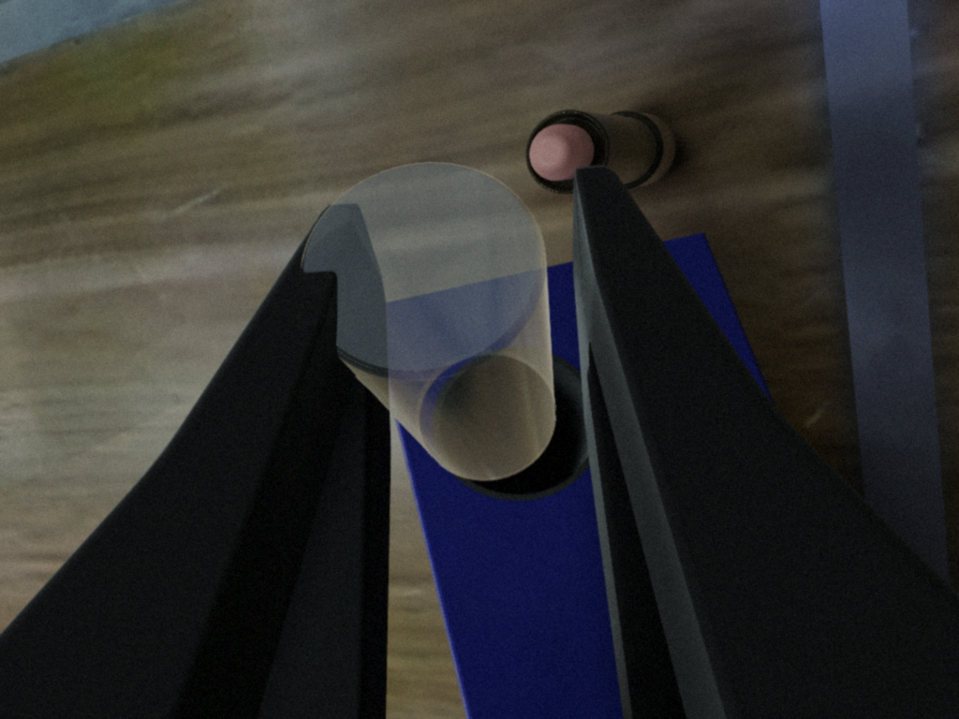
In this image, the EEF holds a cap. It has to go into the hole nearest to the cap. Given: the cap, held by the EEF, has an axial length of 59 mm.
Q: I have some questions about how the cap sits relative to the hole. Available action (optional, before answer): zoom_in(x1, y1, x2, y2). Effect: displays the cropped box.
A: zoom_in(210, 60, 720, 570)
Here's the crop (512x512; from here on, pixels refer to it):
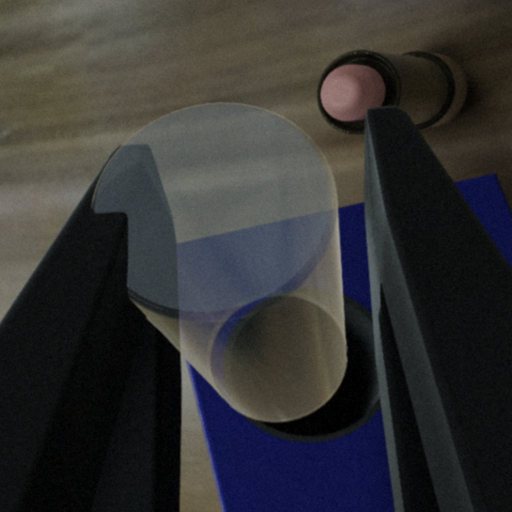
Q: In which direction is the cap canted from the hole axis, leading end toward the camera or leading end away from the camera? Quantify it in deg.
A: Away, 6.6 degrees
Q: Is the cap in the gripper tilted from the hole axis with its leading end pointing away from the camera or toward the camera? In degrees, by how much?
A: Away, 6.6 degrees
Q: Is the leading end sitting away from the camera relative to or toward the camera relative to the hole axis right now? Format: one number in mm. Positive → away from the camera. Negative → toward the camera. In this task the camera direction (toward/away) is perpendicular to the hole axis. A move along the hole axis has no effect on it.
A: -3.1
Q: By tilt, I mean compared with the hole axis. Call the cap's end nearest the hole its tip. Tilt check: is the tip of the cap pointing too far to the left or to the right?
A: right
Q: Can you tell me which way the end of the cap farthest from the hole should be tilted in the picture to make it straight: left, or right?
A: Right
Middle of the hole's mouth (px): (309, 363)
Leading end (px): (278, 357)
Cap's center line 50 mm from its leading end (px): (235, 241)
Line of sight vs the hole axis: 17.6 degrees
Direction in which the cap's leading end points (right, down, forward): [0.09, 0.27, 0.96]
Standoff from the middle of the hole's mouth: 9.3 mm
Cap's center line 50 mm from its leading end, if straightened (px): (302, 193)
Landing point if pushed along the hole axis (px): (275, 375)
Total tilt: 8.7 degrees
